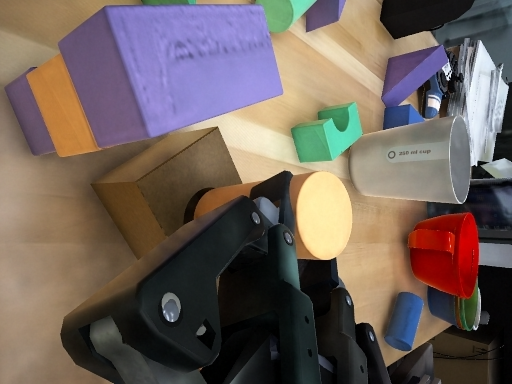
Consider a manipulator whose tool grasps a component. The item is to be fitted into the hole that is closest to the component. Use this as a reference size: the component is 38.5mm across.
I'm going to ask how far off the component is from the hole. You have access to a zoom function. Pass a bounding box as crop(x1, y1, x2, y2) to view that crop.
crop(100, 60, 360, 320)
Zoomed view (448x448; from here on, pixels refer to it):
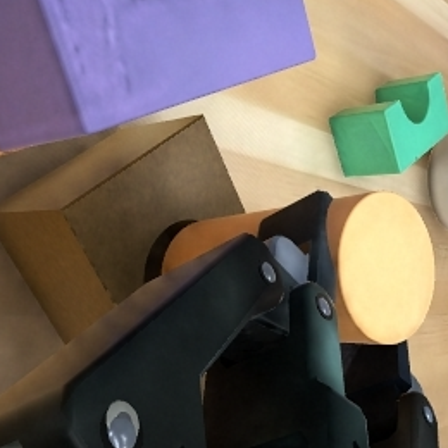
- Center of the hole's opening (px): (189, 275)
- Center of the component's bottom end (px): (209, 276)
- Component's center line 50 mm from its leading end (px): (316, 270)
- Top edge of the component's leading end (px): (211, 219)
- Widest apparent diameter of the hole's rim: 114 px
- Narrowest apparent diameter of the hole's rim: 85 px
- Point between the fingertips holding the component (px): (331, 250)
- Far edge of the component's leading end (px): (253, 278)
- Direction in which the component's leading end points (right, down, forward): [-0.66, 0.09, 0.74]
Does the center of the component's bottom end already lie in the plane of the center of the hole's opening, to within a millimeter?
No
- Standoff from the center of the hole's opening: 9.3 mm
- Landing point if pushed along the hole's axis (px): (190, 275)
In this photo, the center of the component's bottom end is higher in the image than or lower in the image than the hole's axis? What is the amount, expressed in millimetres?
Higher, 0.2 mm
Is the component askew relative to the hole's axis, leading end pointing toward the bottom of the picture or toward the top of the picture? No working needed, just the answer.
Down
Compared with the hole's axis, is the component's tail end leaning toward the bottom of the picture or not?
No
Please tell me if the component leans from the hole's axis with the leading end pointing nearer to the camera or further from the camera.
Further
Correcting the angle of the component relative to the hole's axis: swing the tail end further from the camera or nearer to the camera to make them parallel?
Further
